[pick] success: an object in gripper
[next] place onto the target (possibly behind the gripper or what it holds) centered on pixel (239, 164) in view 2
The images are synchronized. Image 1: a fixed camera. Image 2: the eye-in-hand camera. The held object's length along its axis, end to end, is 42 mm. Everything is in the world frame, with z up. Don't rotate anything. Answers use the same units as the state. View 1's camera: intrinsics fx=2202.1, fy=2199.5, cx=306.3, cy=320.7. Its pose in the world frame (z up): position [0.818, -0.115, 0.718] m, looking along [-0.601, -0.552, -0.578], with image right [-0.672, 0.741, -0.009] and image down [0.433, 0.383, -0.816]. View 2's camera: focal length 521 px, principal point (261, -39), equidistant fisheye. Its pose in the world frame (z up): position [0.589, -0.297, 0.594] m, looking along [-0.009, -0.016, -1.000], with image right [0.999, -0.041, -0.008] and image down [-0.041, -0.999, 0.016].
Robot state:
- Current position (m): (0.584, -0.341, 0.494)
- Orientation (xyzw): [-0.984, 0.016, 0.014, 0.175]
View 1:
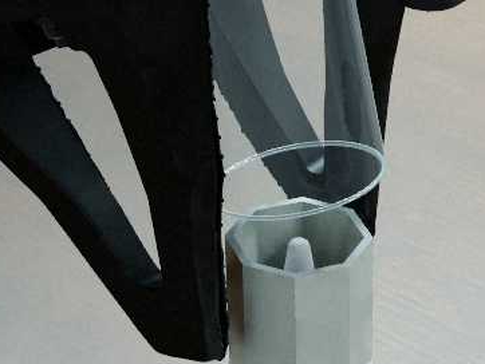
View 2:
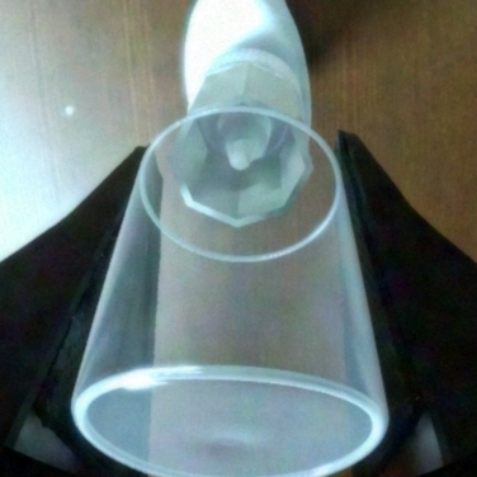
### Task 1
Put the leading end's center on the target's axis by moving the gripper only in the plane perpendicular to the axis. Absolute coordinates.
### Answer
(0.583, -0.341, 0.494)

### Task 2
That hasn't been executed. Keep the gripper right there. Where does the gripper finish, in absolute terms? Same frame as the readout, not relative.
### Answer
(0.584, -0.341, 0.494)

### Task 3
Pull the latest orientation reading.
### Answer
[-0.984, 0.016, 0.014, 0.175]
